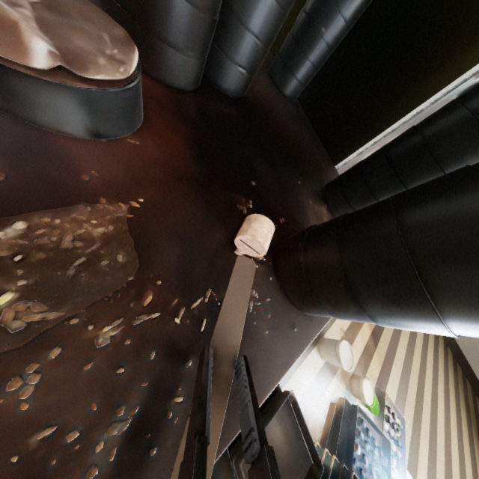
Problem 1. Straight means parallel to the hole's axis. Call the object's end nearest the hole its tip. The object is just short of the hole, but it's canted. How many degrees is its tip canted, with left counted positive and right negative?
+8°
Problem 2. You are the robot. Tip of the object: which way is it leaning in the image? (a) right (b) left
b
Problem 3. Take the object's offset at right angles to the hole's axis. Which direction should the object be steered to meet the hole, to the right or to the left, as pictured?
It should be steered to the left.
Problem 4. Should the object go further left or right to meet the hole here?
left
